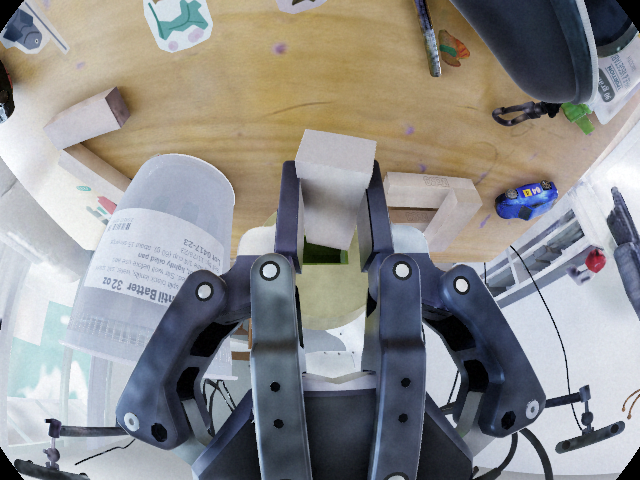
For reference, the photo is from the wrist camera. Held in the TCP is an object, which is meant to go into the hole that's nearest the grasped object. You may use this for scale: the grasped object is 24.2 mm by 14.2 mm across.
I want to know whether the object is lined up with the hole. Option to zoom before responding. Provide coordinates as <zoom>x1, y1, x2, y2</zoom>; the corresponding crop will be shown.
<zoom>230, 100, 430, 300</zoom>
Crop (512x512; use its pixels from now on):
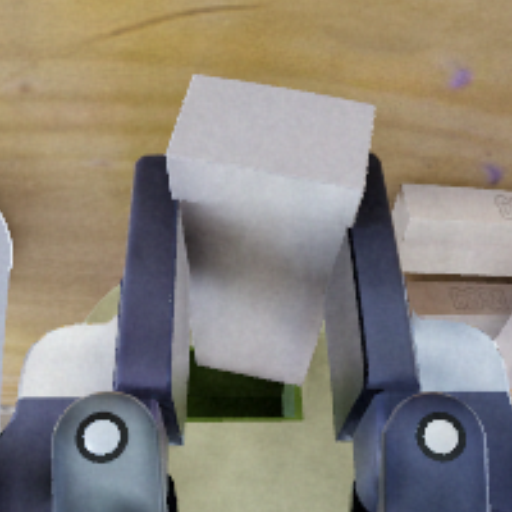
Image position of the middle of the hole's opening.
(235, 382)
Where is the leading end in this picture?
(255, 346)
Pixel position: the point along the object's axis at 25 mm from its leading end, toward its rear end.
(259, 299)
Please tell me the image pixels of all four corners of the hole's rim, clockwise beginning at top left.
(177, 350), (290, 349), (295, 416), (176, 417)
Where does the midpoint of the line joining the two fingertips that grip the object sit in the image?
(256, 194)
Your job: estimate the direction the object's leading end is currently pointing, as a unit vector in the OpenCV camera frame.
[0.00, 0.34, 0.94]
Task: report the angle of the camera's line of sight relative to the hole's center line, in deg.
29
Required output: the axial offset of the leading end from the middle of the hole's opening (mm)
17.6
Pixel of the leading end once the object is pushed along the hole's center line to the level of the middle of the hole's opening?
(252, 384)
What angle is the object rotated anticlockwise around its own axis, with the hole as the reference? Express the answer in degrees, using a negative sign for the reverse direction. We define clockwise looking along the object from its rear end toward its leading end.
-13
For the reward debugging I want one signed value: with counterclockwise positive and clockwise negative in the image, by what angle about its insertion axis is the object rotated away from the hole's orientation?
-13°
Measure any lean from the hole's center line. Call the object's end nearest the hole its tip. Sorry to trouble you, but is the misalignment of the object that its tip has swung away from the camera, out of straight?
Yes
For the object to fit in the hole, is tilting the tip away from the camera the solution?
No
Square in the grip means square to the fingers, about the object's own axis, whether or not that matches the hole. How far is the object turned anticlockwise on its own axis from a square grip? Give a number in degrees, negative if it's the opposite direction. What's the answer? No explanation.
-13
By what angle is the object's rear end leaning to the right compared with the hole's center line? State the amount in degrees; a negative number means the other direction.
-1
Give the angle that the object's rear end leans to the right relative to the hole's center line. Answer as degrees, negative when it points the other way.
-1
